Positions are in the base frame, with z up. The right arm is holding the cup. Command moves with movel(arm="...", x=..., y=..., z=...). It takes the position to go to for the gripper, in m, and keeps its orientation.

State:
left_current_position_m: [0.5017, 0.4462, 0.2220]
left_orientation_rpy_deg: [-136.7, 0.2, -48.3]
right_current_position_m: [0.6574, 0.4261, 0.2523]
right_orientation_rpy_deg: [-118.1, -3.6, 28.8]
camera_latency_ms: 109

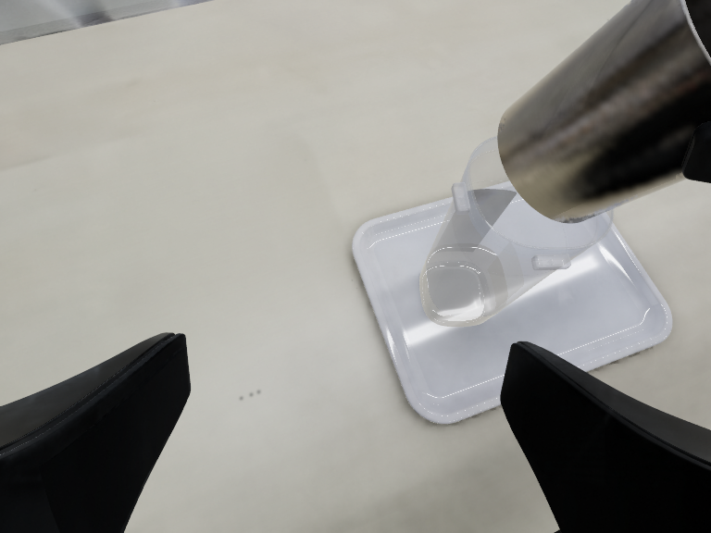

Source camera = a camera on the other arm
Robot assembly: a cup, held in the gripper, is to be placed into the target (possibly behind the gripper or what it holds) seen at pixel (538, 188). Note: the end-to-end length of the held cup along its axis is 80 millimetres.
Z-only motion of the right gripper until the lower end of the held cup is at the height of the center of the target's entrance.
movel(arm="right", x=0.6574, y=0.4261, z=0.2337)
